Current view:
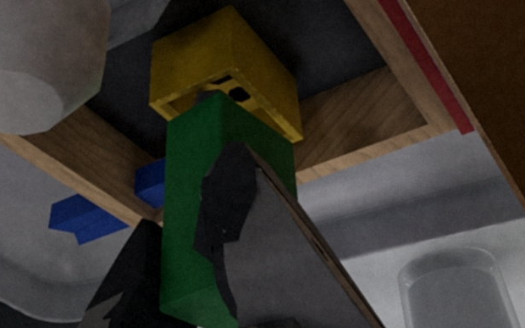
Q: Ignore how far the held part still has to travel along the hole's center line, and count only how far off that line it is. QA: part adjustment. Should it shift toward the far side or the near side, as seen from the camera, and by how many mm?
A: Far side, 10 mm

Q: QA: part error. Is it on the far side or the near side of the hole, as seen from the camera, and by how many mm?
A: Near side, 10 mm

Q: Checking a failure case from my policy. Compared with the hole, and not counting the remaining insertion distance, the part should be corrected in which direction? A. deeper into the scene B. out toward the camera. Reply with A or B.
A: A

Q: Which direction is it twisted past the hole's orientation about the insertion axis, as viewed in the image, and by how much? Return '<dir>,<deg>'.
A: counterclockwise,8.6

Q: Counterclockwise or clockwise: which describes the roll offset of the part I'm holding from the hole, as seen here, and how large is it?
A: Counterclockwise, 8.6°.
